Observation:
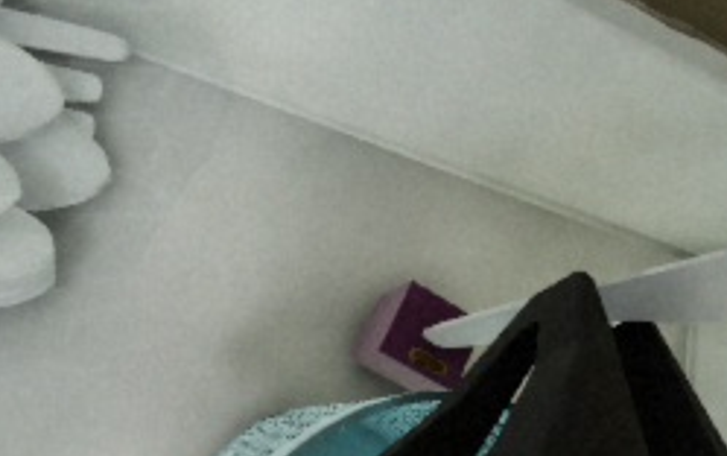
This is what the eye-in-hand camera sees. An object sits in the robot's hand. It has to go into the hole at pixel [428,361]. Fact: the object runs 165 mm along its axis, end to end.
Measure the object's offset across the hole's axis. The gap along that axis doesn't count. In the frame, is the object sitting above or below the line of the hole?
Above
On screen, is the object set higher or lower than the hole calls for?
higher
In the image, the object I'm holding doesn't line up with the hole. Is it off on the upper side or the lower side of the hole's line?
upper
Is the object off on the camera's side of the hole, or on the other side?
the other side
